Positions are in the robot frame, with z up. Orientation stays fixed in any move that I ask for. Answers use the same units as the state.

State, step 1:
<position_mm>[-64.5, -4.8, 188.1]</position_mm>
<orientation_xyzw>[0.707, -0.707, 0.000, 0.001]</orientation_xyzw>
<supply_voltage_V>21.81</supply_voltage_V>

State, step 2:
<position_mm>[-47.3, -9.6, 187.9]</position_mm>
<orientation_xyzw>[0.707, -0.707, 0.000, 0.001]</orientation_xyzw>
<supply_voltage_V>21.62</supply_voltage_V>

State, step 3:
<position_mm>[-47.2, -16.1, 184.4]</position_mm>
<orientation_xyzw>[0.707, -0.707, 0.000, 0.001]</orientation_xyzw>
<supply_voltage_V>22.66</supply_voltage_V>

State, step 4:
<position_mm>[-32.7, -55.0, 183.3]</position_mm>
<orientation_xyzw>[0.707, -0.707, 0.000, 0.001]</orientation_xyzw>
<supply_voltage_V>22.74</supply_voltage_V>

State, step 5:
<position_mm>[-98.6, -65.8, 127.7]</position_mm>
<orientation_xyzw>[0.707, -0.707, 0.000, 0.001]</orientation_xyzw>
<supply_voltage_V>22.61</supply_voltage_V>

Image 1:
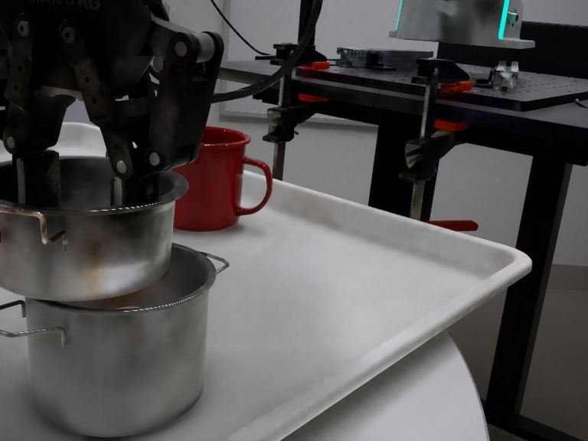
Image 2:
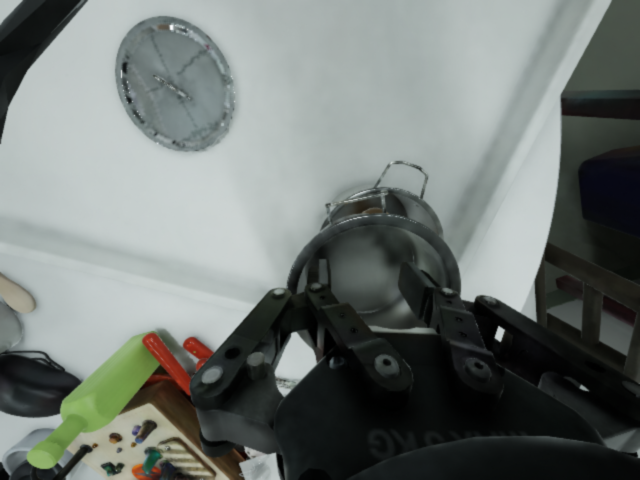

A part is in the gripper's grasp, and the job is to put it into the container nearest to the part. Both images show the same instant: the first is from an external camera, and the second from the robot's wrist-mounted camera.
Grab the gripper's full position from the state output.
[-98.6, -65.8, 127.7]
